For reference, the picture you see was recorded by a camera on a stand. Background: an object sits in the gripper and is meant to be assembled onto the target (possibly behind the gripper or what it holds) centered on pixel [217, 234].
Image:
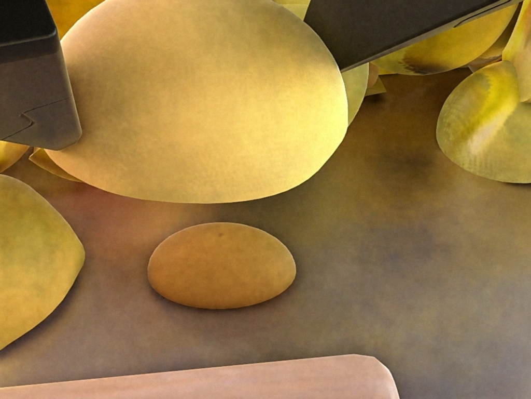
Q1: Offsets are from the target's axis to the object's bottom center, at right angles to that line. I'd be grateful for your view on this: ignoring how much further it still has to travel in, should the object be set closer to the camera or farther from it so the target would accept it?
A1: closer

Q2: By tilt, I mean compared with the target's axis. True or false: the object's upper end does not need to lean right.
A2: true

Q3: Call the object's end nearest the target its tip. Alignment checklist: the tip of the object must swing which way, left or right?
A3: right

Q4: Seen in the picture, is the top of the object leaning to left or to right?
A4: right

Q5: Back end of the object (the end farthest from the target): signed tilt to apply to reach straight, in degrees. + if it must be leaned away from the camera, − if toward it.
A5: 7°

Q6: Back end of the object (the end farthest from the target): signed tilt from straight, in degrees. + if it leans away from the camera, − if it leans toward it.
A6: -7°
